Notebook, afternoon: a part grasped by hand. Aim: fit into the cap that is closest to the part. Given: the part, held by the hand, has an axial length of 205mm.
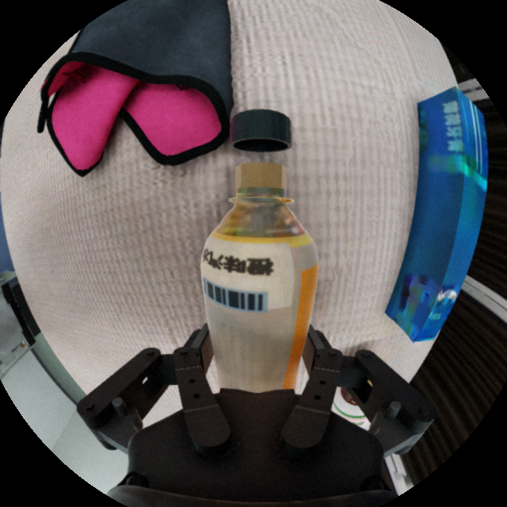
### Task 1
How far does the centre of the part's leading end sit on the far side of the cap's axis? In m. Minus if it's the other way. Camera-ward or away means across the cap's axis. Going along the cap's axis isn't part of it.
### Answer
-0.0001
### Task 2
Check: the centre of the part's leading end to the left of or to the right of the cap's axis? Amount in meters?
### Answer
Right, 0.0004 m
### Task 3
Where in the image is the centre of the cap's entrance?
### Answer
[260, 146]
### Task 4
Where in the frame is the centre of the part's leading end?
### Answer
[261, 167]
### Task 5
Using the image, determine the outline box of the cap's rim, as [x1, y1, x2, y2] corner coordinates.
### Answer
[233, 138, 288, 151]
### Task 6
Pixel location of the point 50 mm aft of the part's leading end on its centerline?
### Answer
[259, 262]
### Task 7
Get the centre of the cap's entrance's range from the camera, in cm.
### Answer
10.4 cm
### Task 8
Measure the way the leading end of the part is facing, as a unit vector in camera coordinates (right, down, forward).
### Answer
[0.01, -0.96, -0.26]
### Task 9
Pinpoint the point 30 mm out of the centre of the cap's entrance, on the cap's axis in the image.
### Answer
[259, 203]
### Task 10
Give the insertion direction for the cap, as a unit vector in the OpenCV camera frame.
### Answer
[0.01, -0.95, -0.30]
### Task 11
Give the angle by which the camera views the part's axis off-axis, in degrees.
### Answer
80°
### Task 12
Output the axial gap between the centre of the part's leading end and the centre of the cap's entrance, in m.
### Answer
0.0113 m
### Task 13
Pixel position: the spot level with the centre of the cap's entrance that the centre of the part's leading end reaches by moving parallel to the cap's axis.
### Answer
[261, 146]
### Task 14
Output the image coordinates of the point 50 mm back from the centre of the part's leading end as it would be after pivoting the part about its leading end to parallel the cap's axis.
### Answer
[259, 261]
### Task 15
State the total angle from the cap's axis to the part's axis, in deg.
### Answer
2°
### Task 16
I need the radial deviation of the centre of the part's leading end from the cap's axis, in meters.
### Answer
0.0004 m
